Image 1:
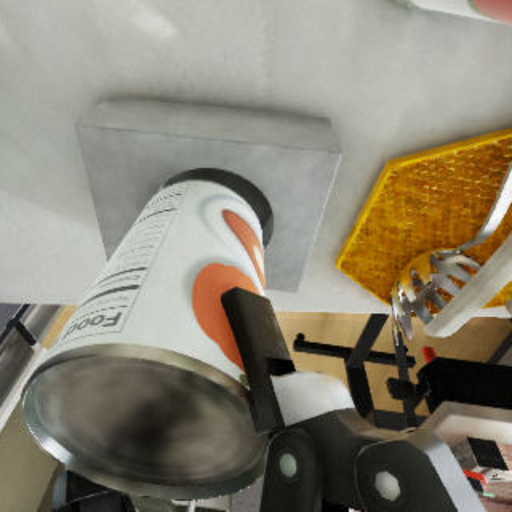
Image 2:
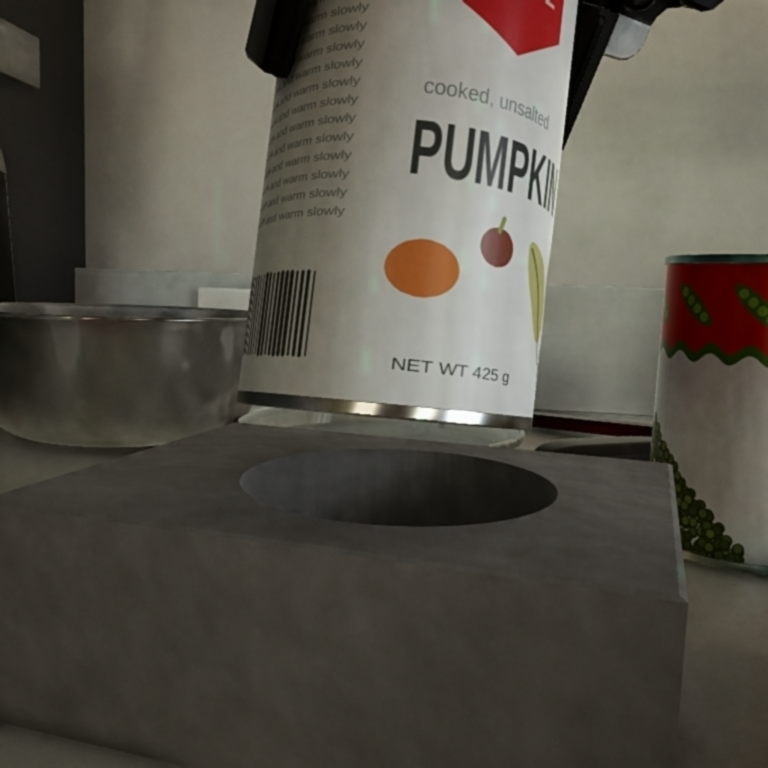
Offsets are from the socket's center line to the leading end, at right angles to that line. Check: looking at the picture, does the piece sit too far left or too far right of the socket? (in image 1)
Too far left
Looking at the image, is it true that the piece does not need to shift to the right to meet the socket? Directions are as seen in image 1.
No
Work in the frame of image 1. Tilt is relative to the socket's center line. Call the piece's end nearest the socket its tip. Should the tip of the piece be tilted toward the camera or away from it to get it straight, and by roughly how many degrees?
Toward the camera, 10°
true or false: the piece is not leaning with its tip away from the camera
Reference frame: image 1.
false
